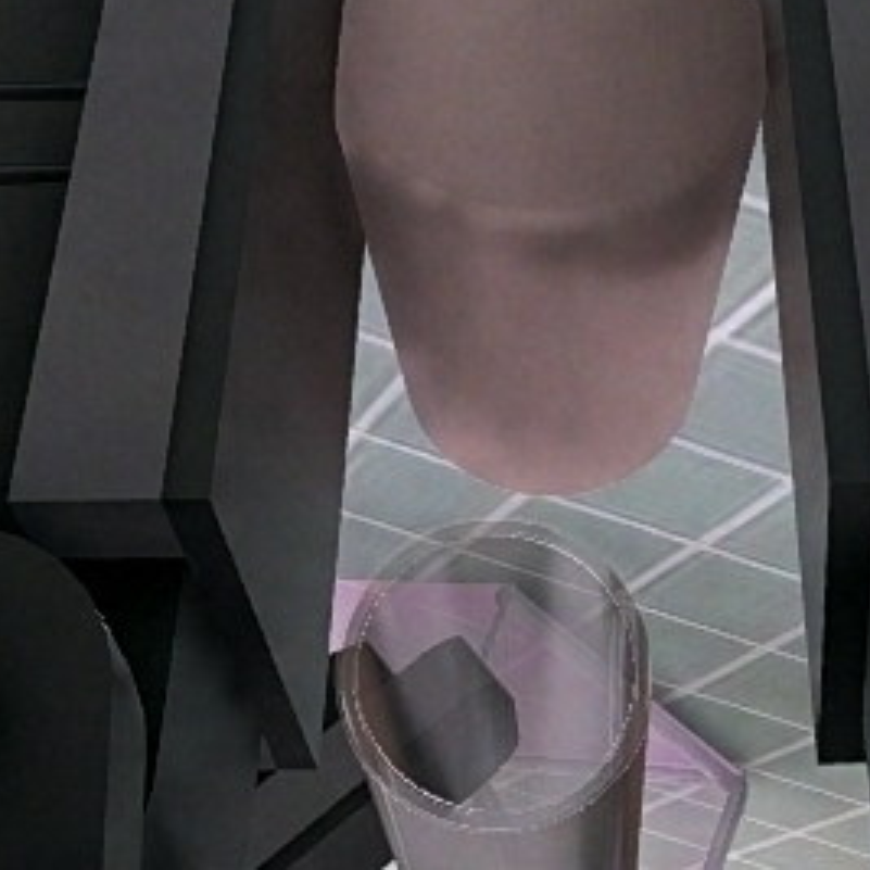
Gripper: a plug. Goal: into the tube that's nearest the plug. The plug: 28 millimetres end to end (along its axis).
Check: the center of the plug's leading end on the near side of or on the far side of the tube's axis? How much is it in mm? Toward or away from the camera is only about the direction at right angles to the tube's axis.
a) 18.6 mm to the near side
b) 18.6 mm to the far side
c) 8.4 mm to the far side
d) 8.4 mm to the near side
c
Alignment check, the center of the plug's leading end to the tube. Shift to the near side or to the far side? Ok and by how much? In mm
8.4 mm to the near side
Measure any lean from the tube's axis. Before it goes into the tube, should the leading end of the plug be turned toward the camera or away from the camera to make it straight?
away
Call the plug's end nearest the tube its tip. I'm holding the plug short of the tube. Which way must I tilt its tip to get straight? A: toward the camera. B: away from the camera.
B
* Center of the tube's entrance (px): [494, 665]
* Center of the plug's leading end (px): [550, 372]
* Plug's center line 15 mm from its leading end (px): [547, 208]
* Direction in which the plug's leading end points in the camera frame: [0.05, 0.63, 0.78]
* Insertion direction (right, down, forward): [0.06, 0.52, 0.85]
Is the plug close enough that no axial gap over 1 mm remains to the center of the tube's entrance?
No
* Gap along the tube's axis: 23.7 mm
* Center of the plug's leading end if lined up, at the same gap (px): [477, 528]
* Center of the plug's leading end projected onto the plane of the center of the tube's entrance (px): [556, 528]
